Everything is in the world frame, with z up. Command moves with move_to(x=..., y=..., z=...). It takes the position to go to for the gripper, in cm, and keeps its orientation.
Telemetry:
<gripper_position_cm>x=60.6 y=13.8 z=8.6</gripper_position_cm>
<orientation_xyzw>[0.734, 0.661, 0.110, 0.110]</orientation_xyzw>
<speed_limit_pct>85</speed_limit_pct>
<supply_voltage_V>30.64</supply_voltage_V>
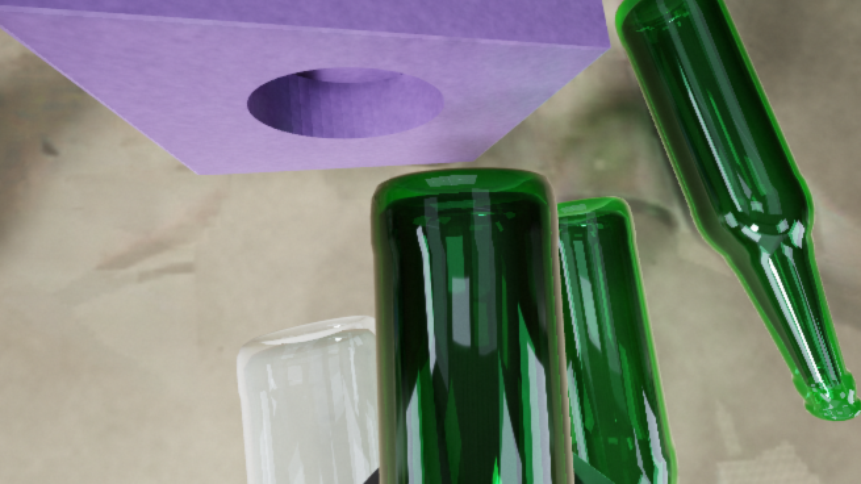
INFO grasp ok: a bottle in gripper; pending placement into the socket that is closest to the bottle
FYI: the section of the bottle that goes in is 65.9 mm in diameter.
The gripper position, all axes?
x=60.6 y=13.8 z=8.6
